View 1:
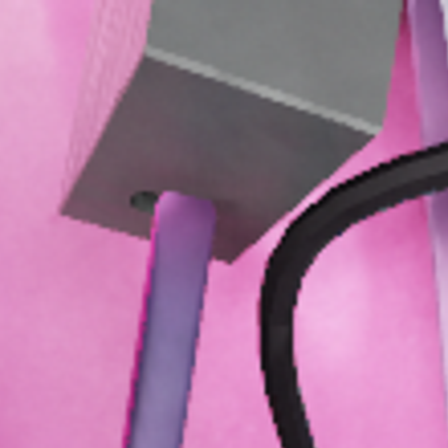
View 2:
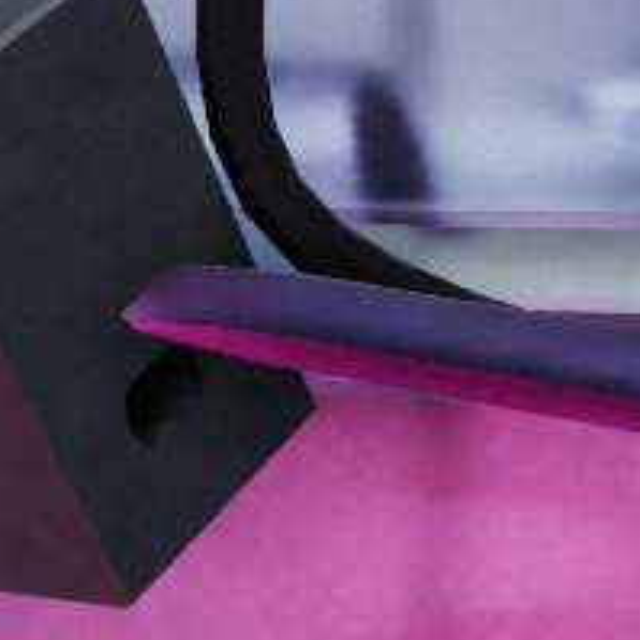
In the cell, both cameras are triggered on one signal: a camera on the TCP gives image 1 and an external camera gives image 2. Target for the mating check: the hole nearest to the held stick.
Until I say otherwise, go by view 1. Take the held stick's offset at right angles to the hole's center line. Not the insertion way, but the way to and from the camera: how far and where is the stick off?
8 mm too close to the camera
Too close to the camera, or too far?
Too close.
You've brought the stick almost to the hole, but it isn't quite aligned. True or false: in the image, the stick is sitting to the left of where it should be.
False
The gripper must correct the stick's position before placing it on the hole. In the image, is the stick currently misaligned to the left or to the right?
To the right
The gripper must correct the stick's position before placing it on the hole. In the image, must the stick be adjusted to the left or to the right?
To the left
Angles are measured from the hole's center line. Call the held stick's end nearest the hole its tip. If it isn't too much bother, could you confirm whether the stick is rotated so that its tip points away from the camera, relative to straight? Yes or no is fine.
No
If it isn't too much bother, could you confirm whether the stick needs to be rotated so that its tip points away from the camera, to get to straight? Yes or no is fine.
Yes
